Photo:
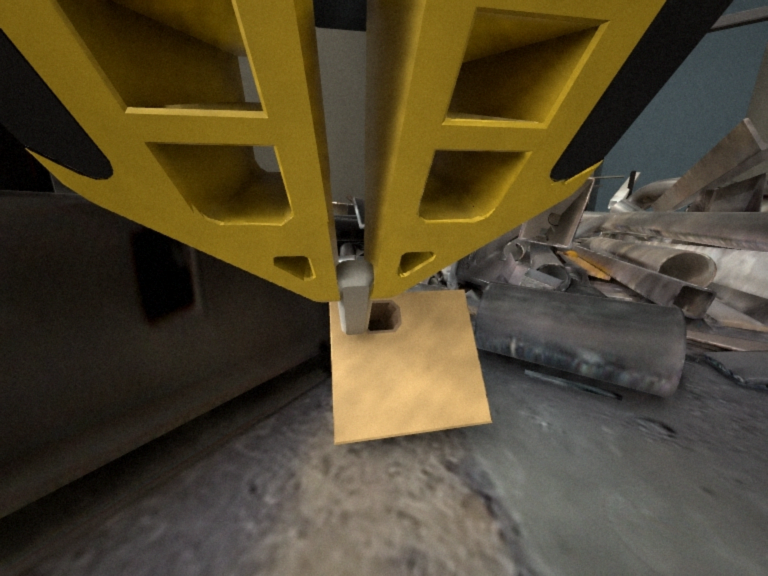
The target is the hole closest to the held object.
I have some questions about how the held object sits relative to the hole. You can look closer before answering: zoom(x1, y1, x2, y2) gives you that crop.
zoom(260, 240, 420, 400)
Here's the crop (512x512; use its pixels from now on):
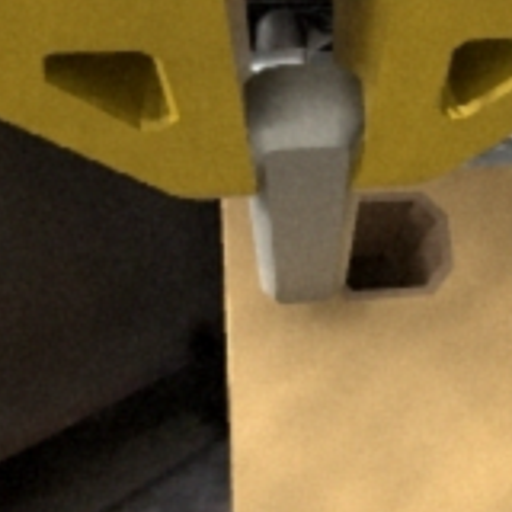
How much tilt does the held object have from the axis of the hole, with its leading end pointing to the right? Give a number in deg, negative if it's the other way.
+3.4
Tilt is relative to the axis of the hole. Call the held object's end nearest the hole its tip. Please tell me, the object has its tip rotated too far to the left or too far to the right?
Too far to the right.
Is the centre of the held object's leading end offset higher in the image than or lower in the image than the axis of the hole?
lower
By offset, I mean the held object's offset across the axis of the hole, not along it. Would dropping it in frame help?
No
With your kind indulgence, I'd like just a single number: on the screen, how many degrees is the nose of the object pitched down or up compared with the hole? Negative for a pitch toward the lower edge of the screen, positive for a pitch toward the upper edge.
-3.5°
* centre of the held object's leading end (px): (302, 278)
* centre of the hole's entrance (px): (385, 244)
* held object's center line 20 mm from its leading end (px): (303, 196)
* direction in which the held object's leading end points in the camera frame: [-0.10, 0.41, 0.91]
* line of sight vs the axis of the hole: 17.1°
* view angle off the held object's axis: 16.2°
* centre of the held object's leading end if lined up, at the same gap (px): (386, 243)
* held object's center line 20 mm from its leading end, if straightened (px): (320, 213)
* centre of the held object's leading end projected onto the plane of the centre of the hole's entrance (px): (302, 279)
